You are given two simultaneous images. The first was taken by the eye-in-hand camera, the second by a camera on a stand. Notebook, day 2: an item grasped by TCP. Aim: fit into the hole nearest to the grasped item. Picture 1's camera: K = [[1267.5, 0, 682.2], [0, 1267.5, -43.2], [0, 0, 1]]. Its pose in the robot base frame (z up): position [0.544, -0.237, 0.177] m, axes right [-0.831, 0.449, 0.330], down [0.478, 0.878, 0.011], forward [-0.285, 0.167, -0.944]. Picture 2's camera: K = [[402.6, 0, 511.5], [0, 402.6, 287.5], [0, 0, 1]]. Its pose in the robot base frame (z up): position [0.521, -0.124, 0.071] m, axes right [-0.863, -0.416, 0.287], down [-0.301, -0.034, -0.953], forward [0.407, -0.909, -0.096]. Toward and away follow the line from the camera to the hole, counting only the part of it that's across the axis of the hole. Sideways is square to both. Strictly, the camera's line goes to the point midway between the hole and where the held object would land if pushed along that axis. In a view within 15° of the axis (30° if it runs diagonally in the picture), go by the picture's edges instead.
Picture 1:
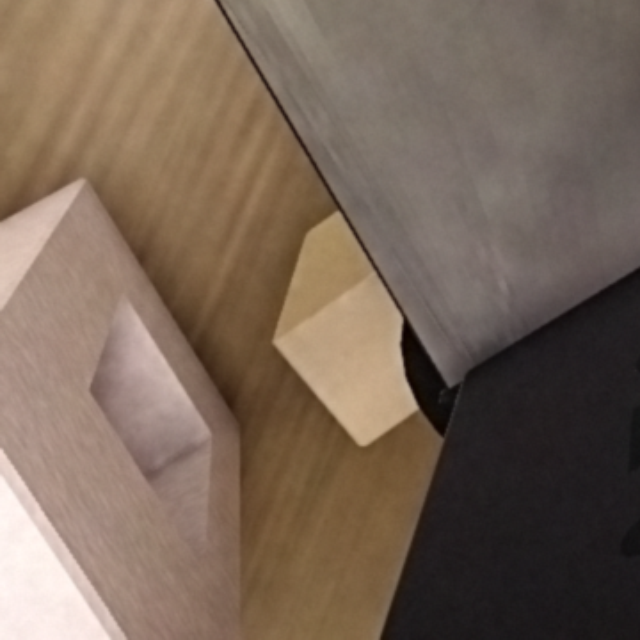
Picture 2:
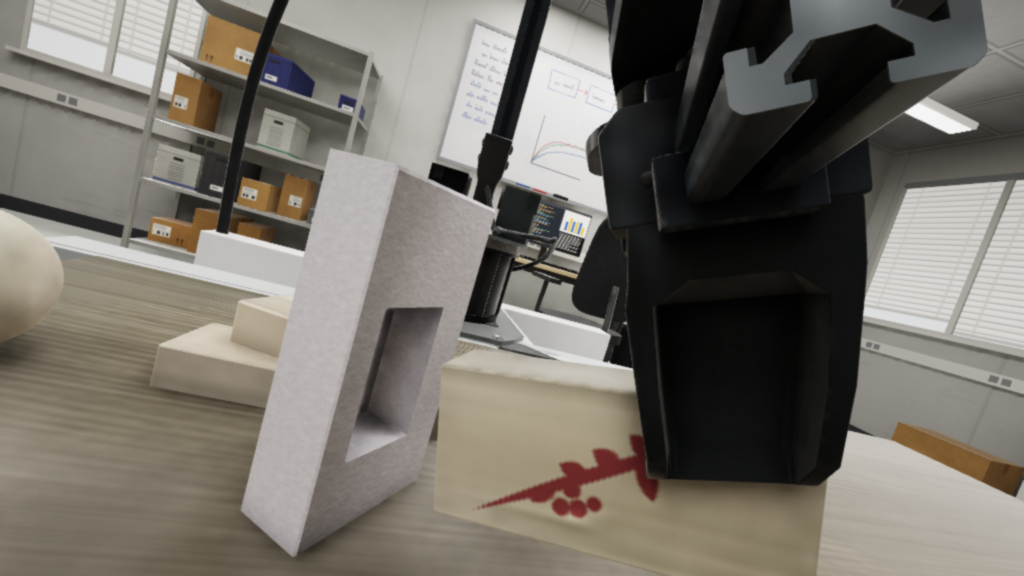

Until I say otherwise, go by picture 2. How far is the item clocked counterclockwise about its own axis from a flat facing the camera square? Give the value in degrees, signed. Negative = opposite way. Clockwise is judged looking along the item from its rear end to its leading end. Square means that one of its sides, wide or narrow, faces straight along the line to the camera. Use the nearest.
+25
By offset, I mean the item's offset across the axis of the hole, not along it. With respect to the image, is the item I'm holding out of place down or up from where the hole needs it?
down
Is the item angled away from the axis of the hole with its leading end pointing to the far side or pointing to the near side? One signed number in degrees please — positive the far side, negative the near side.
0
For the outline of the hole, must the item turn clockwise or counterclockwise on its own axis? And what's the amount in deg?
clockwise, 3 degrees
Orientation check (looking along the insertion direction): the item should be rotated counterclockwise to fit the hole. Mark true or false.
False
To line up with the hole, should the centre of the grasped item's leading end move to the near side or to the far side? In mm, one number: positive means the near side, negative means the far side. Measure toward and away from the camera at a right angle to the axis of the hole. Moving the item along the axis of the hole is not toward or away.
-2
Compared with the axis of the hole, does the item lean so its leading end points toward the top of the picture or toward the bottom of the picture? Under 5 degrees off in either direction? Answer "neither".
down
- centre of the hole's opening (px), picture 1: [158, 415]
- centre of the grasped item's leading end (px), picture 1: [330, 332]
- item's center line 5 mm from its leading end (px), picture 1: [368, 306]
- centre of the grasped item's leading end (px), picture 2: [453, 424]
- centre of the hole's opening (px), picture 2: [398, 379]
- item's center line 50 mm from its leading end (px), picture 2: [725, 479]
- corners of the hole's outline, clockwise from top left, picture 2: [386, 307], [443, 307], [407, 435], [344, 463]
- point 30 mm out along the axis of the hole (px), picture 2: [511, 438]
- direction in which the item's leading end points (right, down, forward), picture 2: [-0.95, -0.08, 0.30]
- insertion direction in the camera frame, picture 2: [-0.86, -0.30, 0.41]
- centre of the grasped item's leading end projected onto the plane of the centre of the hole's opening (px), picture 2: [387, 388]
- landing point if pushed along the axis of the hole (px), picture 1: [173, 430]
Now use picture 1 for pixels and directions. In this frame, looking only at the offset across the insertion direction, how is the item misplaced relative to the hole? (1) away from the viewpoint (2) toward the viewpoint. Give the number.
1
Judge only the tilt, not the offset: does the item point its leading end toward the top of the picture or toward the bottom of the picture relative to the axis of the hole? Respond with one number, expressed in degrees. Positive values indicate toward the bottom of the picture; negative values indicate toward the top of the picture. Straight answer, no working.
+3
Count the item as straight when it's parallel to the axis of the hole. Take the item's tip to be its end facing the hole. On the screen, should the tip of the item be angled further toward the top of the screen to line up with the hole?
Yes
